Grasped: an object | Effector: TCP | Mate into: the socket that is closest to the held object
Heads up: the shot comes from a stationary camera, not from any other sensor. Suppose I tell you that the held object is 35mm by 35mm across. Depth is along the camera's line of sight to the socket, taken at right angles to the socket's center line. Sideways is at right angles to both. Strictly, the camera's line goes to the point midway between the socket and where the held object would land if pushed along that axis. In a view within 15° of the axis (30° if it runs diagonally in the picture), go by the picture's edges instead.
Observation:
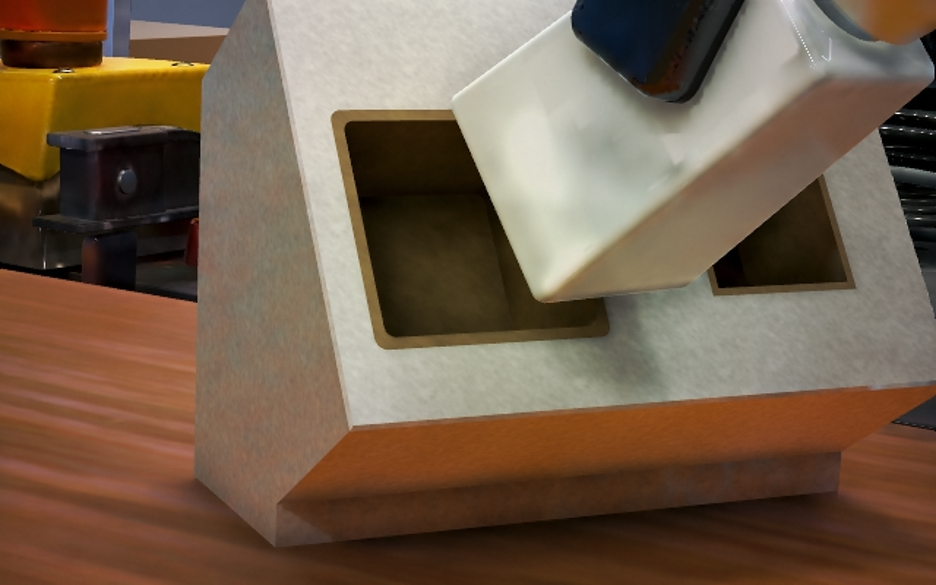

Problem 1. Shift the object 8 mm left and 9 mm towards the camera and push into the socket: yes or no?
No. Swing the object's back end 6° left and 17° towards the camera, pivoting on its leading end. Roll it 10° clockwise, as seen from its back end. Then make that move, and push it straight in.
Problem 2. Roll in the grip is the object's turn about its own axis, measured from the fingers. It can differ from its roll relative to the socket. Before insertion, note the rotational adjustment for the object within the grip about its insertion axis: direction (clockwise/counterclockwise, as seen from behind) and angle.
Clockwise, 9°
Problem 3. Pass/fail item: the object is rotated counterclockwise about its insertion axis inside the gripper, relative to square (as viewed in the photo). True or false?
True
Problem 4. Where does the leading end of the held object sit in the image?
x=567, y=197
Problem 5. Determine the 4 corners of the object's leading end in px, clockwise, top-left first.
x=443, y=99, x=598, y=99, x=685, y=290, x=533, y=307
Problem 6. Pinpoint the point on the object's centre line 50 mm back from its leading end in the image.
x=800, y=15
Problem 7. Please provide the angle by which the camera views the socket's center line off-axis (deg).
34°
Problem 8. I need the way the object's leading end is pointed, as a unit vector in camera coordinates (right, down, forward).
[-0.60, 0.47, 0.65]
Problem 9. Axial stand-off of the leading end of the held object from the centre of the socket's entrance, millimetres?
10 mm
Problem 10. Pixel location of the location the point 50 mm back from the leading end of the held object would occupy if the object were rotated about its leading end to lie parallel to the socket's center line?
x=727, y=35
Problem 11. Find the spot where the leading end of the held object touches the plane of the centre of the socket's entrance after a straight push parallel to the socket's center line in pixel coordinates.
x=539, y=225
